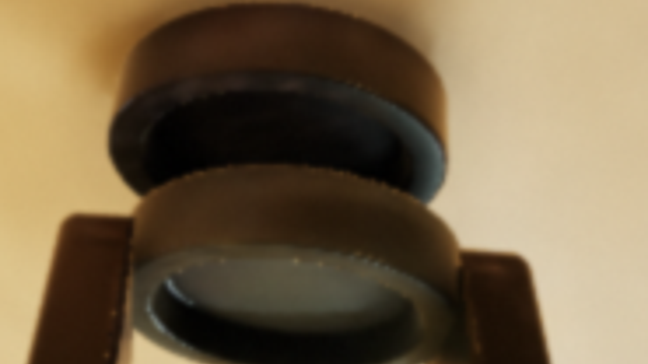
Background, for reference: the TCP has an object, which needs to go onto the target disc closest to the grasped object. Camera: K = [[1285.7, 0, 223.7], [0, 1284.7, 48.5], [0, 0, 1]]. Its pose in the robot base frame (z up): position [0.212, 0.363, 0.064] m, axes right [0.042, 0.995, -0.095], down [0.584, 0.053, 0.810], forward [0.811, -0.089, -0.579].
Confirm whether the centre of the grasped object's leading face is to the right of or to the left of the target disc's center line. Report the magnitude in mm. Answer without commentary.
2.1 mm right
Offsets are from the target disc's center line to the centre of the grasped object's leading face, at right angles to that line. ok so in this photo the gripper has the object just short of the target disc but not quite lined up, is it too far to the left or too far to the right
too far to the right
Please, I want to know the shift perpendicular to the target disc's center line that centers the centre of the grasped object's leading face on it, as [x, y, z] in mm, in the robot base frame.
[-6.5, -1.9, 0.0]
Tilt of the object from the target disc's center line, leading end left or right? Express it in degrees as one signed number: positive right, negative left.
0.7
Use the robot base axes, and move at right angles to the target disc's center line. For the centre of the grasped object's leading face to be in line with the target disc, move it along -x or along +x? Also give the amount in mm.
6.5 mm -x
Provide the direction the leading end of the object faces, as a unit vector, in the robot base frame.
[-0.01, 0.01, -1.00]
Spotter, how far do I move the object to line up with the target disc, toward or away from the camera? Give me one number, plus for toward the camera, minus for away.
+6.4 mm
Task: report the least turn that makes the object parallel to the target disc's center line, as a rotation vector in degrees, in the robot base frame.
[-1, -1, 0]
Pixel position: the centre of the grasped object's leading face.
[292, 246]
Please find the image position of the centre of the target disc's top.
[275, 166]
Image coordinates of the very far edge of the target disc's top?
[270, 245]
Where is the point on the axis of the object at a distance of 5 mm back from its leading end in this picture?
[287, 296]
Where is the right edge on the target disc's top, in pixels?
[448, 180]
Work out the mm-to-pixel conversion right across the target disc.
10.9
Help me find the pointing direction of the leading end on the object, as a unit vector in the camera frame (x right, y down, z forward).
[0.11, -0.82, 0.57]
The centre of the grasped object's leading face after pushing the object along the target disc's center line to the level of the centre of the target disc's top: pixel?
[295, 202]
